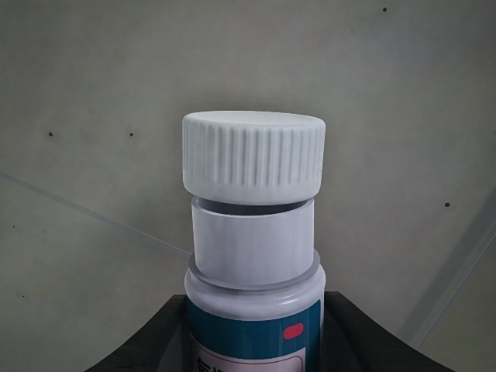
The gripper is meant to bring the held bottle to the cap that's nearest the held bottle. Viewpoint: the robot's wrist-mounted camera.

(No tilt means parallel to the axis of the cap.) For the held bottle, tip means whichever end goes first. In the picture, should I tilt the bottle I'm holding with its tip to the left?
No
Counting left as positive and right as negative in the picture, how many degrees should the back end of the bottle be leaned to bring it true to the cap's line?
4°
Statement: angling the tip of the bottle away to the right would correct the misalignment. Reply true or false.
true
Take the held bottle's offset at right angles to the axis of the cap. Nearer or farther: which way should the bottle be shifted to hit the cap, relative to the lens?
Farther
